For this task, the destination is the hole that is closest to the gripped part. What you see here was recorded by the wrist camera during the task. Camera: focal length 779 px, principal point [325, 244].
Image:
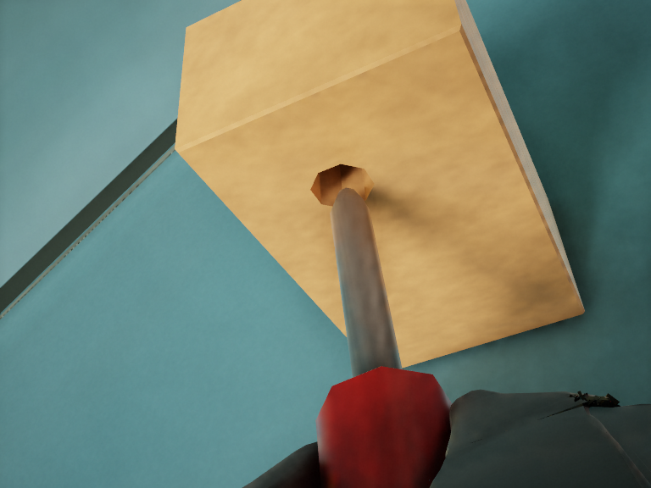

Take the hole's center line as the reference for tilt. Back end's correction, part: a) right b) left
b

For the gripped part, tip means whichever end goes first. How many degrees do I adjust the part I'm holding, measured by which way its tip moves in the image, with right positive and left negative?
2°

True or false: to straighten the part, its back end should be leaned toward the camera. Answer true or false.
false
